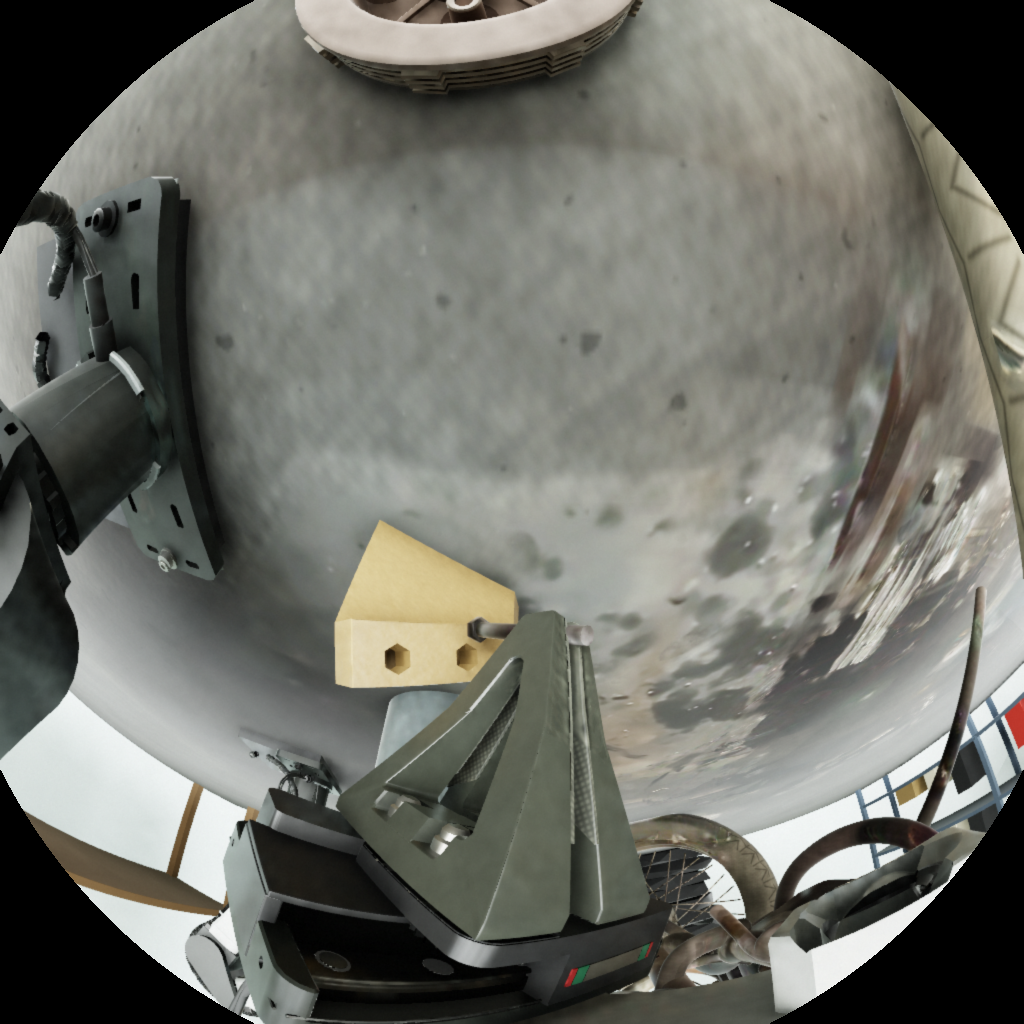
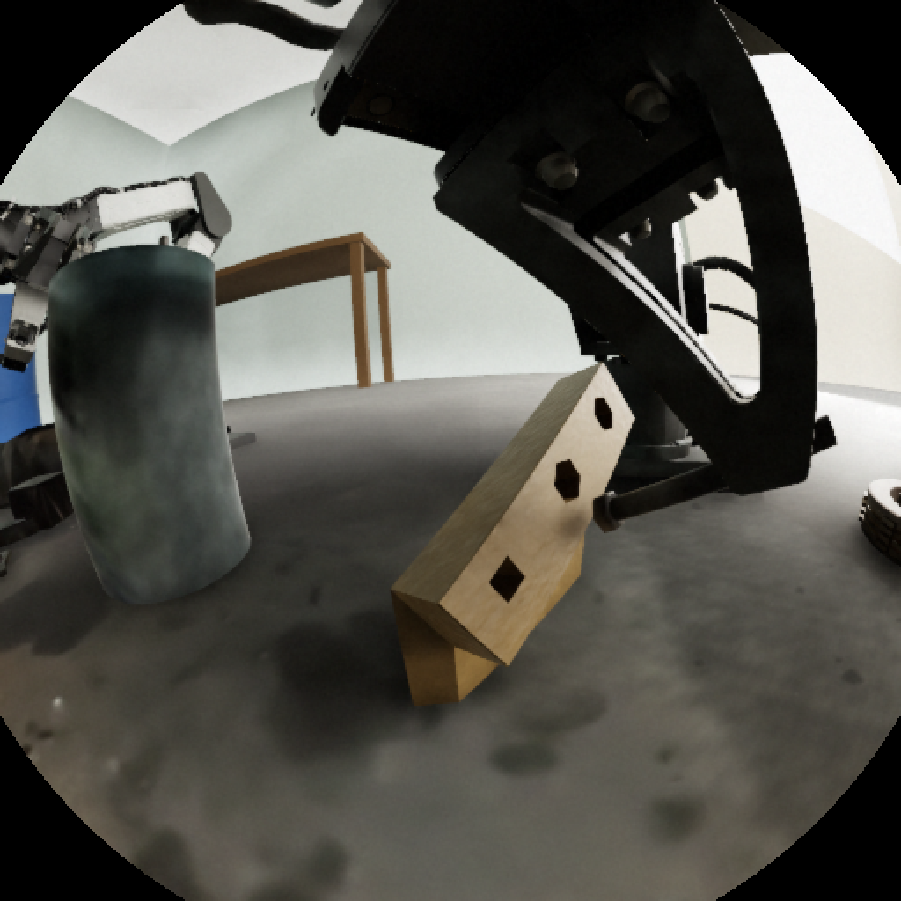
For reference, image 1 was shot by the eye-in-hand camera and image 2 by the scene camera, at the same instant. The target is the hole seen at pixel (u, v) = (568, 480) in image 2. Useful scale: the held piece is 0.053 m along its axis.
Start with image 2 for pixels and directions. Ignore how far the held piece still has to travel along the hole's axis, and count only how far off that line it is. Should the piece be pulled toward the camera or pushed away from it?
pulled

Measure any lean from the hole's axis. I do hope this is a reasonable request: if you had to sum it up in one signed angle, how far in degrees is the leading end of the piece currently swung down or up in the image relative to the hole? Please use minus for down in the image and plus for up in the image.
-8°

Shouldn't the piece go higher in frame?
Yes

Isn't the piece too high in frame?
No

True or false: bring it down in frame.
False
